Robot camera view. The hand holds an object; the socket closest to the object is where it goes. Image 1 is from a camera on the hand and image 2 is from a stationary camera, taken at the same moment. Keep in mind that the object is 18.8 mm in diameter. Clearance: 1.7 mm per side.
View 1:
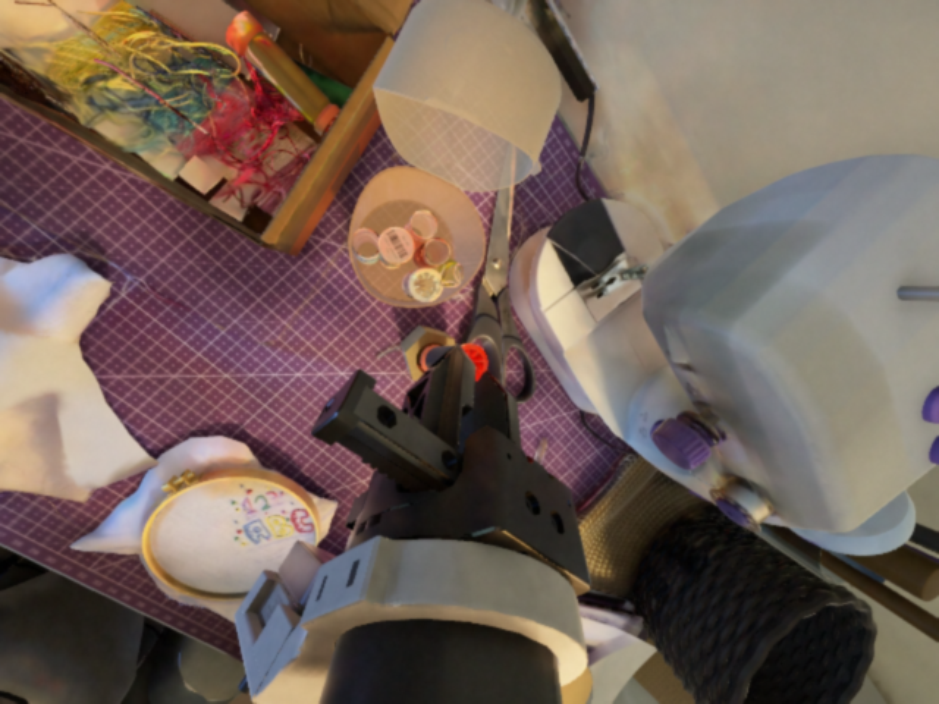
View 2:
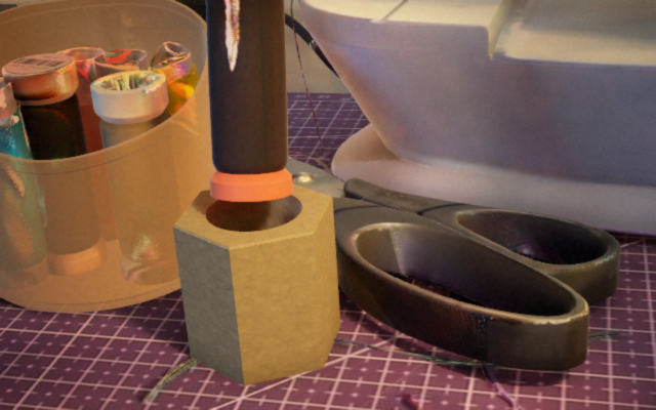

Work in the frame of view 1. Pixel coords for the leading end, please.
x=434, y=360

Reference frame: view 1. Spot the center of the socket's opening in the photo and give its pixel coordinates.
x=433, y=359

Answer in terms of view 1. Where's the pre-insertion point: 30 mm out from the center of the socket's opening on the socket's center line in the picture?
x=442, y=370

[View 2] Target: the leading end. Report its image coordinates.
x=251, y=194

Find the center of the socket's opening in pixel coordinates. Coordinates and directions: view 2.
x=253, y=210

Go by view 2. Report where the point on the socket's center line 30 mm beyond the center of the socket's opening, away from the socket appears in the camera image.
x=241, y=85

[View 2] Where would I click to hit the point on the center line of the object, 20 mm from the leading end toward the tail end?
x=248, y=107

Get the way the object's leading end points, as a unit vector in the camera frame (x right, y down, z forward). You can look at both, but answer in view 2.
[0.02, 0.98, 0.19]

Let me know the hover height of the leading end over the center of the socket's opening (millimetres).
4 mm

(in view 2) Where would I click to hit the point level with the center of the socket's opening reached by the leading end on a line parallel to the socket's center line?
x=253, y=209

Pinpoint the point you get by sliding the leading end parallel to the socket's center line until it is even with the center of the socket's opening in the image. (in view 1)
x=433, y=358

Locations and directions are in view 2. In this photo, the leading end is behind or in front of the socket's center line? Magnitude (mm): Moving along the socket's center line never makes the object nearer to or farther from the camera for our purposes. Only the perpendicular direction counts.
0 mm

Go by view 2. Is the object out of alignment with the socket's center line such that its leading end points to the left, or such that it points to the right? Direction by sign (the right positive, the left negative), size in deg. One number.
-3.7

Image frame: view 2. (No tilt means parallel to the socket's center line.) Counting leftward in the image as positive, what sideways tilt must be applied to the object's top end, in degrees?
3.7°

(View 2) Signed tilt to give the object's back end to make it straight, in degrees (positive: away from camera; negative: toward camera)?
-13.3°

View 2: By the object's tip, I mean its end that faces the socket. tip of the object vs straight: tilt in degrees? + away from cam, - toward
-13.3°
